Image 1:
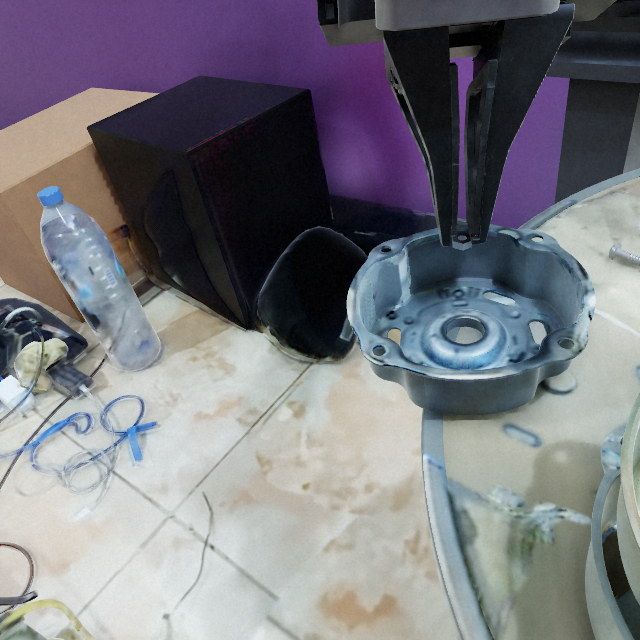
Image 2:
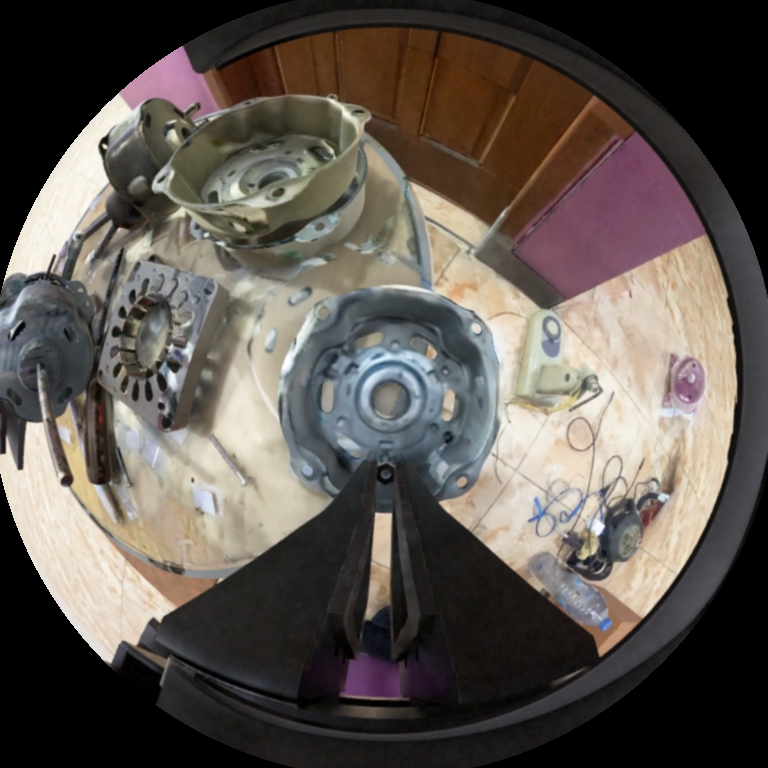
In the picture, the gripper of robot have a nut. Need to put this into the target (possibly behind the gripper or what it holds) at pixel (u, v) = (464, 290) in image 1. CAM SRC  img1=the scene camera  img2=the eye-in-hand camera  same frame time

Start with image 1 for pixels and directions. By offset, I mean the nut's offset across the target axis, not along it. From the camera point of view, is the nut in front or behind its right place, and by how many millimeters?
Behind, 26.5 mm
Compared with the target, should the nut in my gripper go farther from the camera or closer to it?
It should go closer to the camera.
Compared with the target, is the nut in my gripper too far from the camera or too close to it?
It's too far from the camera.
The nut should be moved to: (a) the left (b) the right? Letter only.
b
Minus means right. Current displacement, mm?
1.1 mm
